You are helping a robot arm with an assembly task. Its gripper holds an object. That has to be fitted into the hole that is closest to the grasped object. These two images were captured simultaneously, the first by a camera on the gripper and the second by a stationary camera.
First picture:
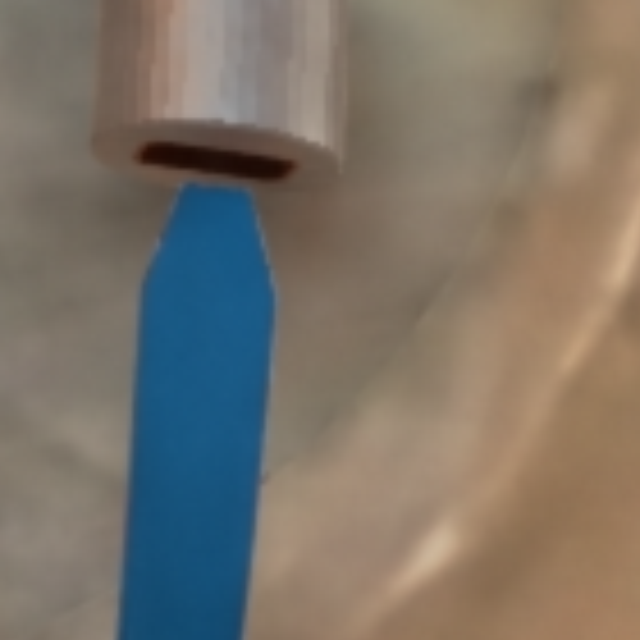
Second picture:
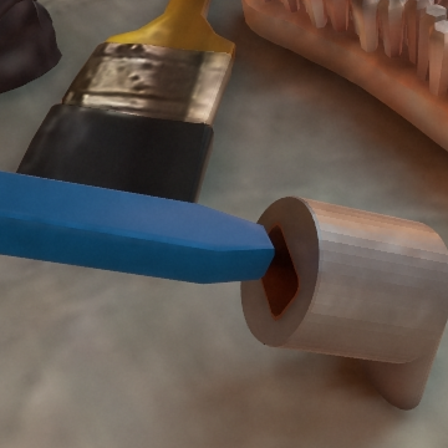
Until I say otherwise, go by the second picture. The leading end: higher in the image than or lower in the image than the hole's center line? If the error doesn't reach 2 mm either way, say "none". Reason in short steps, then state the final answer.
Leading end at [262, 252], hole at [276, 270]
Gap along the axis ≈ 4.6 mm
Pushed straight in, it lands at [283, 256]
Its miss has a component of 14.6 px up in the image
Scale that way ≈ 5.07 px/mm
Offset = 14.6 / 5.07 = 2.9 mm
So: Higher

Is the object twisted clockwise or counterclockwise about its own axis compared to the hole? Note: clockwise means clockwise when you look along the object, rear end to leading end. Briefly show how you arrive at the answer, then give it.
Across its leading end, its midline runs from [254, 270] to [271, 234]
Matched to the hole, that would run from [253, 267] to [272, 237]
So it's rolled about 9° counterclockwise
So: Counterclockwise

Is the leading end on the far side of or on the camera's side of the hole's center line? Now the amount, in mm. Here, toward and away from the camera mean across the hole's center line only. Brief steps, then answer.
The second picture: leading end at [262, 252], hole at [276, 270]
The first picture: leading end at [214, 190], hole at [215, 161]
Let g be the gap along the axis, d the offset away from the second picture's camera, and s the offset downward in the second picture
s ≈ -2.9 mm
In the second picture it looks 3.1 mm out along the axis: 0.87 g + 0.49 d + 0.01 s = 3.1
In the first picture it looks 0.1 mm across the axis (right is positive): -0.85 d + 0.53 s = 0.1
Solving: g = 4.7 mm, d = -1.9 mm
So: Camera's side, 1.9 mm
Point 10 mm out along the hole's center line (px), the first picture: [211, 239]
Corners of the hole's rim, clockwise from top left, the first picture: [150, 140], [299, 162], [275, 182], [135, 162]
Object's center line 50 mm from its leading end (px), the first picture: [183, 605]
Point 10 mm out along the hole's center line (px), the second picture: [231, 262]
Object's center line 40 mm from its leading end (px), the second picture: [61, 221]
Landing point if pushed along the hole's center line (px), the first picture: [216, 154]
